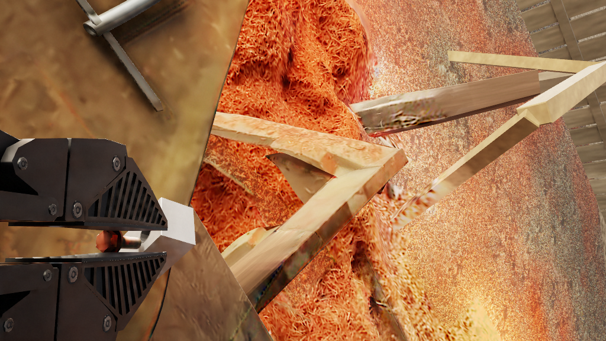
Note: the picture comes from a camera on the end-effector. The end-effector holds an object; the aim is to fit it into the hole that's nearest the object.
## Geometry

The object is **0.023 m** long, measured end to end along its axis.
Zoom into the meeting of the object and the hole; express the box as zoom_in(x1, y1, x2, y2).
zoom_in(70, 190, 170, 290)
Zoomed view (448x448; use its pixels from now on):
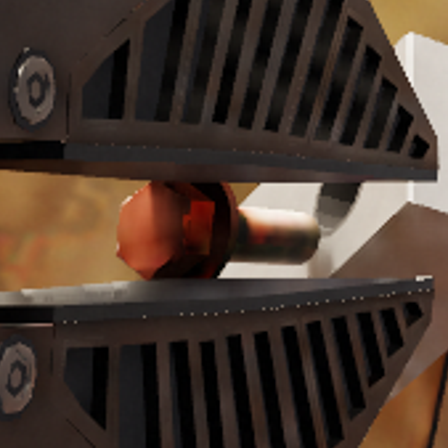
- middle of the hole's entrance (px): (340, 188)
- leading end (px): (302, 239)
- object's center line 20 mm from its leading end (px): (162, 234)
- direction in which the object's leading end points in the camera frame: [0.35, 0.17, 0.92]
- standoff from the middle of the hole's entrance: 2.6 mm
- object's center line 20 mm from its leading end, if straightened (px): (117, 189)
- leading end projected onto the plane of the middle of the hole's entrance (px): (324, 245)
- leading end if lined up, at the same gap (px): (317, 181)

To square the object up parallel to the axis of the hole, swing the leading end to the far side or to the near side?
near side

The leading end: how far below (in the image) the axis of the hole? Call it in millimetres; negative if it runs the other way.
6.2

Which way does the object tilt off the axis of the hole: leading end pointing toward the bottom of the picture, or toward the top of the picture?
up
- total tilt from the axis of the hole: 28.8 deg
